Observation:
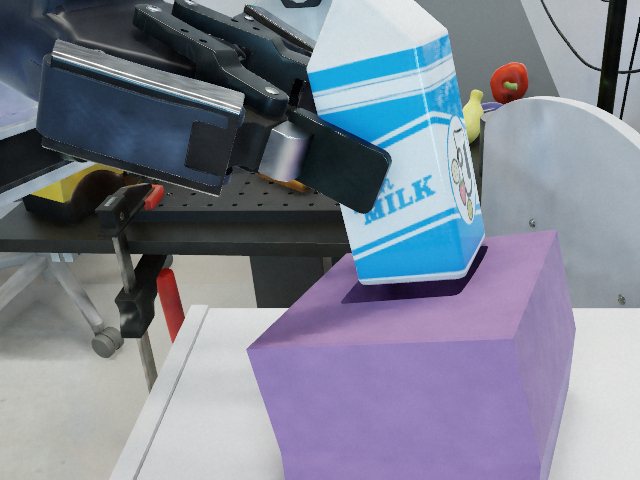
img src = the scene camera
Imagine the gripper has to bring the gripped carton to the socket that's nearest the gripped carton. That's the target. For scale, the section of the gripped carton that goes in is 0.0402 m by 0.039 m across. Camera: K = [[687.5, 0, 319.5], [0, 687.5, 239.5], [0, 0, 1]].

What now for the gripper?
Turn the gripped carton 2° clockwise, as seen from its tail end. Move the gripped carton 3.9 mm left and 4.6 mm to the near side. Then guide it straight in.

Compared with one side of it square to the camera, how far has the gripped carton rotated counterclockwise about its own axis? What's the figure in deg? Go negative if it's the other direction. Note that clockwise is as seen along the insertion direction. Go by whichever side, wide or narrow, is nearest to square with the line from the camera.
-19

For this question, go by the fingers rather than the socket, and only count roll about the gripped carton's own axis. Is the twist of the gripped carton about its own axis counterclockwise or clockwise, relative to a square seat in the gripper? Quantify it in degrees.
Clockwise, 1°

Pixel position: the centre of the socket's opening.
[416, 273]

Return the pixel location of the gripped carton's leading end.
[424, 262]

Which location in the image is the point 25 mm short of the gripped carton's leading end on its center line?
[410, 197]

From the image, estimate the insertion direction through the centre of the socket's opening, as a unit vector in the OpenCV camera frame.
[0.27, 0.93, 0.26]

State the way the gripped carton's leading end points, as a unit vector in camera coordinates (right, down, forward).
[0.24, 0.93, 0.29]

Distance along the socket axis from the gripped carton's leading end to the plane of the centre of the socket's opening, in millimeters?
1.9 mm

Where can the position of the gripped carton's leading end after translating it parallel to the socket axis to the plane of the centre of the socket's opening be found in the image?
[426, 266]

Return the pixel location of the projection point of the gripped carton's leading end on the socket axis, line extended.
[415, 268]

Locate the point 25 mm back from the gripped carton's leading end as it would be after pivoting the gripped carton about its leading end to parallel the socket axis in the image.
[408, 197]
